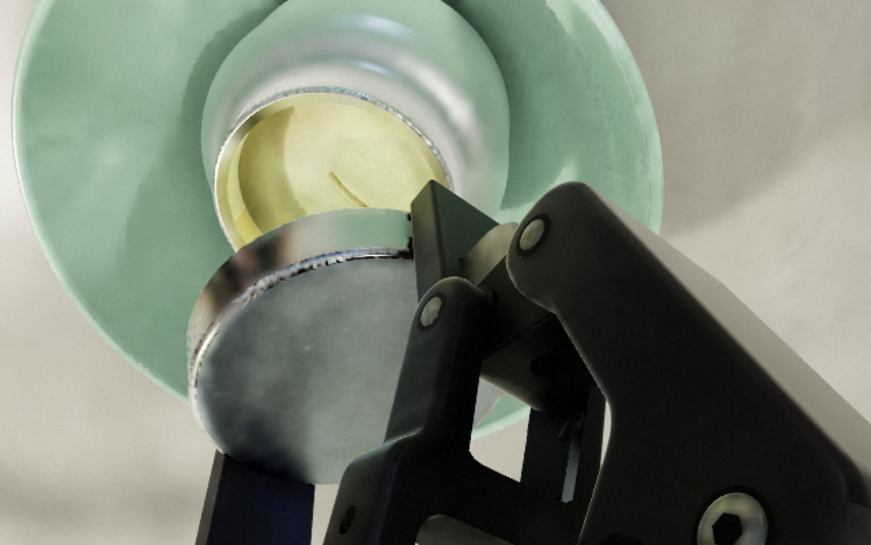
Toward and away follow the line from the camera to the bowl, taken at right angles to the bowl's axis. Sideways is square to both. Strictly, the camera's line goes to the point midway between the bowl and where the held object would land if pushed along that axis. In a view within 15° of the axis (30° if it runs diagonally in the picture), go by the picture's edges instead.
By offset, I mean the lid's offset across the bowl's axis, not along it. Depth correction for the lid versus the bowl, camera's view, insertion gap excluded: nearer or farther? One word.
nearer

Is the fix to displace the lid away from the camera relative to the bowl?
No

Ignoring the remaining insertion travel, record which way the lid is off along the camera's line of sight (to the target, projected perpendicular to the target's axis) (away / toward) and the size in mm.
Away, 6 mm

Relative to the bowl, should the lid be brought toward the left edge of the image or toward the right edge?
It should be brought toward the left edge.

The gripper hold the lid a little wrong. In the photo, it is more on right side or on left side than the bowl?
Right side

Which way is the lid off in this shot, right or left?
It's off to the right.

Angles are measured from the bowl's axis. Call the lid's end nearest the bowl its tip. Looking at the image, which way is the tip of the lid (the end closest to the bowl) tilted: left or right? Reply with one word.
left
